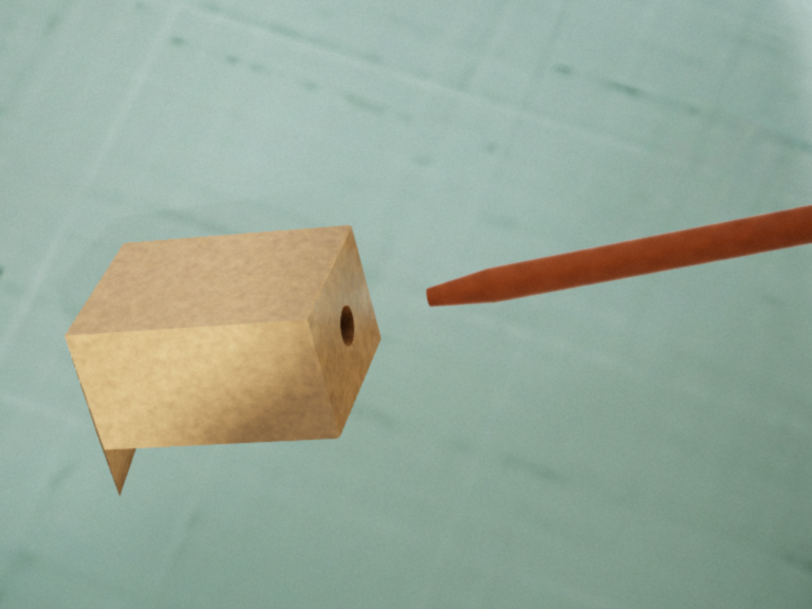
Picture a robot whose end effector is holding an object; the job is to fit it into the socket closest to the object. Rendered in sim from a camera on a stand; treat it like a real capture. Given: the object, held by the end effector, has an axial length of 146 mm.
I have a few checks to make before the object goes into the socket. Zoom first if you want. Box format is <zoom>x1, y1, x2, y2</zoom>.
<zoom>310, 110, 650, 450</zoom>
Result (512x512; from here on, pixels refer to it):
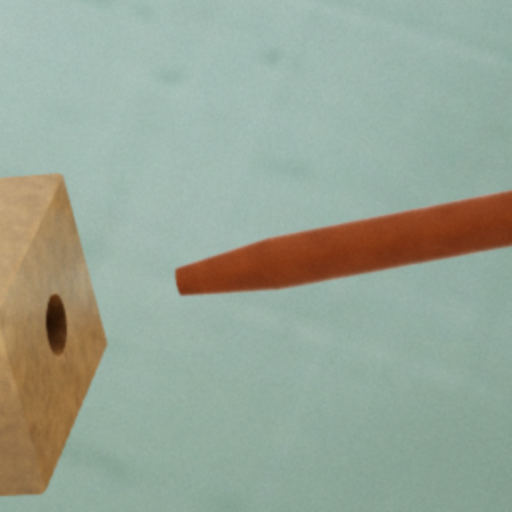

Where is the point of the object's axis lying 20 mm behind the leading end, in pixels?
(338, 250)

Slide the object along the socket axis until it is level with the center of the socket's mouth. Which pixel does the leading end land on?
(53, 290)

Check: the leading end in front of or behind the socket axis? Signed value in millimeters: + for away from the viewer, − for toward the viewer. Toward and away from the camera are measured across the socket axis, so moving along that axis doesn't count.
-0.4

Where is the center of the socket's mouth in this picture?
(56, 324)

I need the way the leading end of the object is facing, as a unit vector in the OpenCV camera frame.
[-0.95, 0.19, 0.24]

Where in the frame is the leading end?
(179, 282)

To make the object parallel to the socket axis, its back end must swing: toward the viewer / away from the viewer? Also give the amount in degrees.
3° toward

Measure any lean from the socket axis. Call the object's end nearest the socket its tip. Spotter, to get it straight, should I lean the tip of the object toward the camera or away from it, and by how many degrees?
Away from the camera, 3°

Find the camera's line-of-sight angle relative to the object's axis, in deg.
77

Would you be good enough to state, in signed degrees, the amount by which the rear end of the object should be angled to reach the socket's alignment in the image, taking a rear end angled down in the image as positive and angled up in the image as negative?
+7°

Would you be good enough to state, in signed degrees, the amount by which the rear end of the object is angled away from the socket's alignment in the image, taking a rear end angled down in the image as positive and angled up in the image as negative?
-7°
